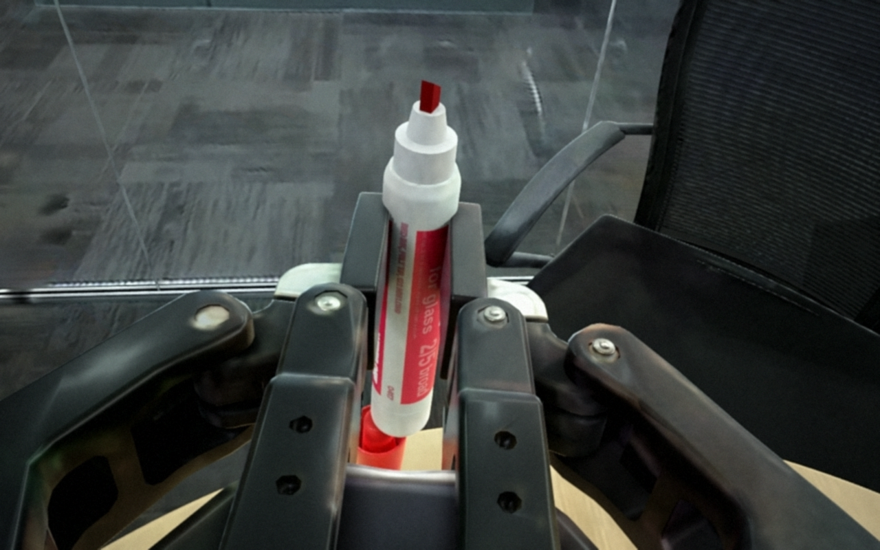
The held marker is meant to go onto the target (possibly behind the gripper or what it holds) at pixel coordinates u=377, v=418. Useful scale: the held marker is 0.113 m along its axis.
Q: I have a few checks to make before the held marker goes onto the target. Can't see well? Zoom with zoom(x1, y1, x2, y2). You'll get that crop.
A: zoom(360, 330, 470, 440)
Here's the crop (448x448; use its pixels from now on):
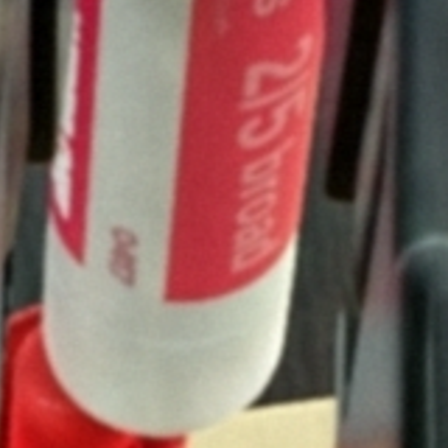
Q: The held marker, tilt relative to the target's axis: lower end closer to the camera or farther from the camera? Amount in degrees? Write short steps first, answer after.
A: If it were straight, the held marker would be seen about 35° from end-on
It's seen about 34° from end-on
Its back end leans 35 - 34 = 1° closer to the camera, so its lower end points farther from the camera
Answer: Farther, 1°
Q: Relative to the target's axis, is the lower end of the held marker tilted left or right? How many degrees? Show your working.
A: Lower end at (162, 336)
30 mm back along its center line: (185, 88)
If it were straight, that would be at (163, 81)
The difference has a component of 22.4 px right
At about 14.59 px/mm, that's 22.4 / 14.59 = 1.5 mm
Its back end leans asin(1.5 / 30) = 3° that way, so its lower end points left
Answer: Left, 3°
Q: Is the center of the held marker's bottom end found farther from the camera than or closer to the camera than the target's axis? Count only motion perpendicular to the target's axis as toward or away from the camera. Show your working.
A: Lower end at (162, 336), target at (71, 361)
Gap along the axis ≈ 1.6 mm
Pushed straight on, it lands at (162, 348)
Its miss has a component of 9.5 px farther from the camera
Scale that way ≈ 11.0 px/mm
Offset = 9.5 / 11.0 = 0.9 mm
Answer: Farther
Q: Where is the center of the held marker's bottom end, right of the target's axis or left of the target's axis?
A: Right
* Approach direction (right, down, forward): [-0.04, 0.73, 0.68]
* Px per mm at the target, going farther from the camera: 11.1
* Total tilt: 3°
